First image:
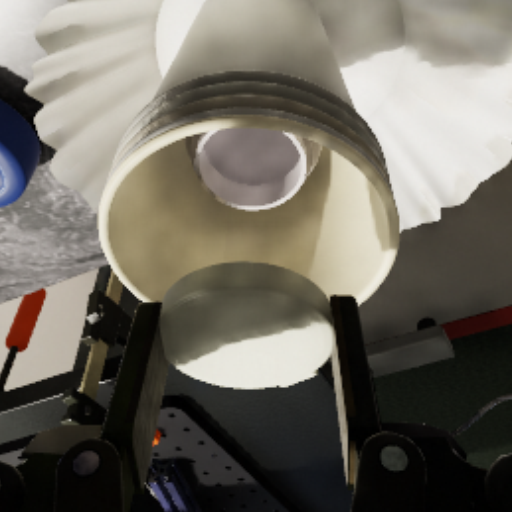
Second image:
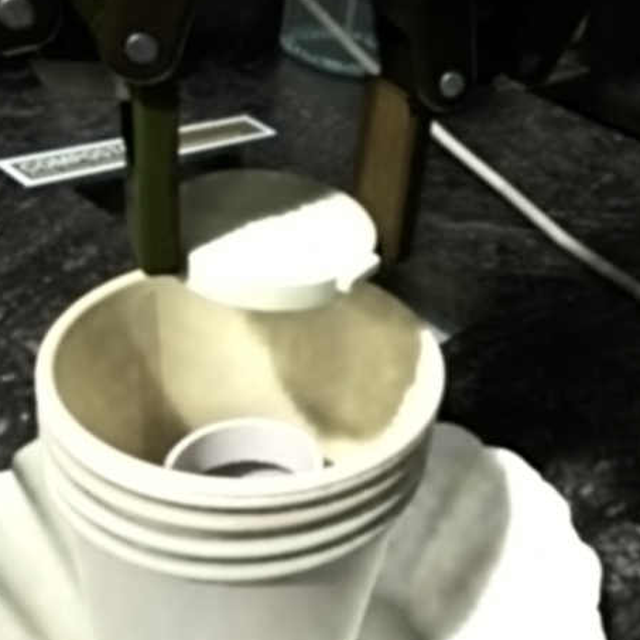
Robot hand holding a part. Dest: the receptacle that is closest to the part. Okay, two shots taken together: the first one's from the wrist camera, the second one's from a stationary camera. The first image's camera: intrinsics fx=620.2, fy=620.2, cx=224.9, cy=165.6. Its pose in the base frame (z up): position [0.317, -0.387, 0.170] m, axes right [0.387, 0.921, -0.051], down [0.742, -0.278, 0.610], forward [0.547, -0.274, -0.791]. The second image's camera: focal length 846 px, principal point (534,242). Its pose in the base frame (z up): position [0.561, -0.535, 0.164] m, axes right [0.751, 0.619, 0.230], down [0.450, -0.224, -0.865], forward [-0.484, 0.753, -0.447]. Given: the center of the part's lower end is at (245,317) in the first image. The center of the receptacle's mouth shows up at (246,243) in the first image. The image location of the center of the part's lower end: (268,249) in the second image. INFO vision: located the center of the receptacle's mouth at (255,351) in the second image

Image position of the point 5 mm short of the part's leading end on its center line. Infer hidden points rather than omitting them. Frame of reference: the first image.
(245,334)

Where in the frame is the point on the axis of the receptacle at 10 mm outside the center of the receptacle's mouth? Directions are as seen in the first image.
(245,269)

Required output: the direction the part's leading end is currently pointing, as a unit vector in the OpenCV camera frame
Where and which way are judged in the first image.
[0.04, -0.65, 0.75]

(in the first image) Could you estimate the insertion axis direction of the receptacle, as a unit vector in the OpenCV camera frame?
[0.05, -0.61, 0.79]

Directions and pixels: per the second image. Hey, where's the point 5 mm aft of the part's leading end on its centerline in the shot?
(271,229)

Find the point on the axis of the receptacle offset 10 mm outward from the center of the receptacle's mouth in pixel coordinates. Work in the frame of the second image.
(259,314)

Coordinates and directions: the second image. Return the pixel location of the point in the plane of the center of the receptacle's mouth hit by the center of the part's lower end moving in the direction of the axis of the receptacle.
(257,350)

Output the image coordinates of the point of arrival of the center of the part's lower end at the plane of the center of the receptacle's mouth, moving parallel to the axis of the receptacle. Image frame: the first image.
(248,242)

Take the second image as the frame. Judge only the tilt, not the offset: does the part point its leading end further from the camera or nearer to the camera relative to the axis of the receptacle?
further
